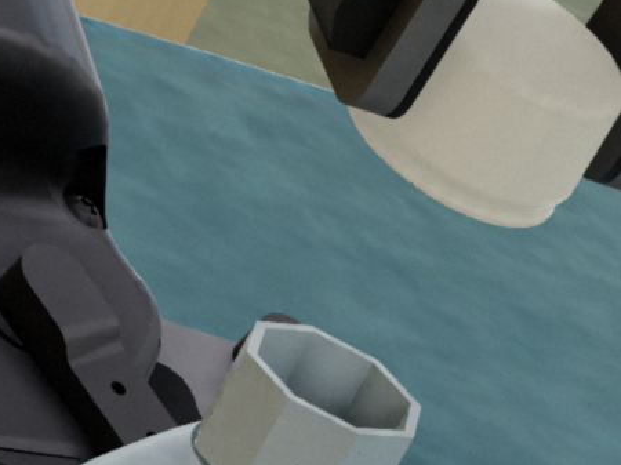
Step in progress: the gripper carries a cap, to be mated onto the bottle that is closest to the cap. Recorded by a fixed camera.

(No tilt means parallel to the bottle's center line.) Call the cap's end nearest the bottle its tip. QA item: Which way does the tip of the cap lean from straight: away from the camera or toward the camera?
The tip leans 4° away from the camera.
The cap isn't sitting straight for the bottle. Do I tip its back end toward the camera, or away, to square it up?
Away
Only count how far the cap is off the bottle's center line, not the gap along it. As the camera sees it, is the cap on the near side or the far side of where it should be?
the far side
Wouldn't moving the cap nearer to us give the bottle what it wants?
Yes
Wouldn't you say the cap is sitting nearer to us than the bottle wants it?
No
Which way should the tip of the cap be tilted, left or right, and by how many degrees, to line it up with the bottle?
Right, 4 degrees
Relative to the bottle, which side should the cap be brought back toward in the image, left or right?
Right
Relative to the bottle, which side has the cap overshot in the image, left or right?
Left
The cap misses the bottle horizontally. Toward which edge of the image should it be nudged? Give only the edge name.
right
